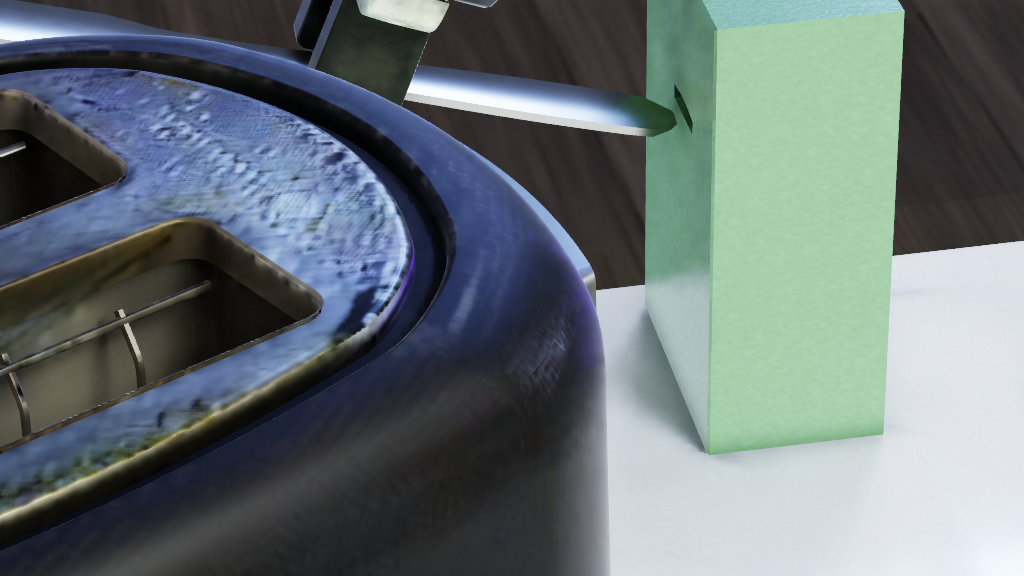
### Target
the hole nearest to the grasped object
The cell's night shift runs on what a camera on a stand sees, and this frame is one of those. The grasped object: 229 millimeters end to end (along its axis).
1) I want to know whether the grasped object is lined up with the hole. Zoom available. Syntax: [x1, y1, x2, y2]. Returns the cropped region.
[450, 0, 790, 340]
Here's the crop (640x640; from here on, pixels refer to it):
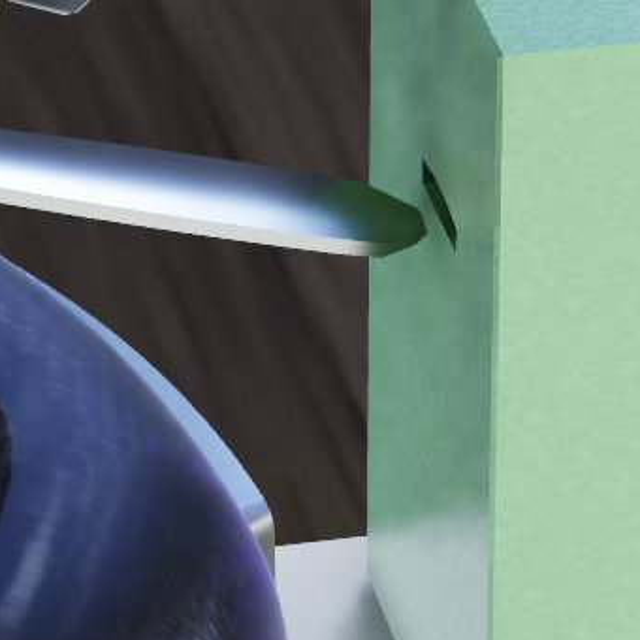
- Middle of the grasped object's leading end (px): (420, 225)
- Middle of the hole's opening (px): (439, 202)
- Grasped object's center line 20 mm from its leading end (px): (264, 202)
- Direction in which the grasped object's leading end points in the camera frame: [0.96, 0.13, 0.26]
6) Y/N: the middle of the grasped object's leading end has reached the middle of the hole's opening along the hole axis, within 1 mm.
Yes
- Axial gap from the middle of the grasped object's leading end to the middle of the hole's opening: 1 mm
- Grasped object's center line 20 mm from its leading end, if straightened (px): (259, 241)
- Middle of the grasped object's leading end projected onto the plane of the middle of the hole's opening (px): (428, 224)
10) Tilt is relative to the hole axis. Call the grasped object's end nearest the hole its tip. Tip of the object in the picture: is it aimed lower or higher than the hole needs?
lower
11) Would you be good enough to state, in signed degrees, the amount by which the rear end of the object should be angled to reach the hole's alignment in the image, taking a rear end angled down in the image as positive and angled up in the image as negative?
+14°
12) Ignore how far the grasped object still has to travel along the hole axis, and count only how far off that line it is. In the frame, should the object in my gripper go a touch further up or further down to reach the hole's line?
up
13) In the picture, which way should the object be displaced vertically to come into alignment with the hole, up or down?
Up
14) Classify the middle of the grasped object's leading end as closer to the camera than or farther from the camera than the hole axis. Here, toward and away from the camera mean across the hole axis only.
Farther
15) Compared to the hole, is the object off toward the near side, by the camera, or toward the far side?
Toward the far side, 8 mm.
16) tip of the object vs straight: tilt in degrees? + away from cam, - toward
+6°
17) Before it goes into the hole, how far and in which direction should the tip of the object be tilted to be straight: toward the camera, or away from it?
6° toward the camera
